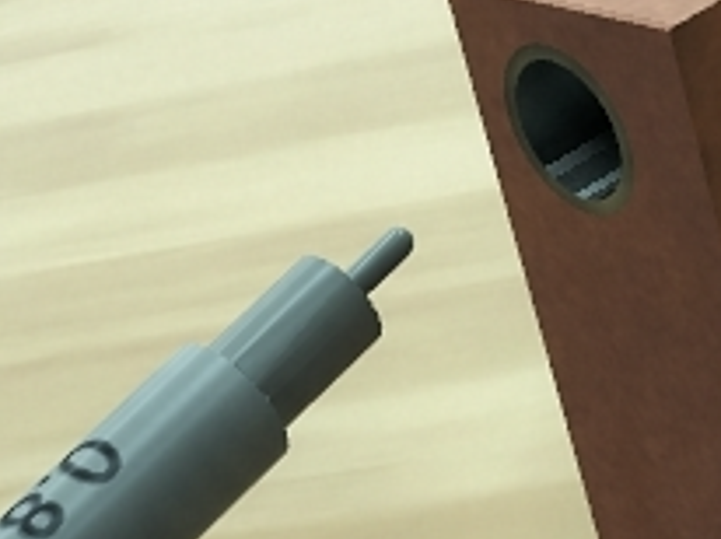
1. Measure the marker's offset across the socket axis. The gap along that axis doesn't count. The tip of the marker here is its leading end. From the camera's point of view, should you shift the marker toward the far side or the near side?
The near side

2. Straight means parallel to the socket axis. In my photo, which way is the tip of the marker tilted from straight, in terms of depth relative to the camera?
Toward the camera

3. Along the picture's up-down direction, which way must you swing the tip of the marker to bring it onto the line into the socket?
Downward
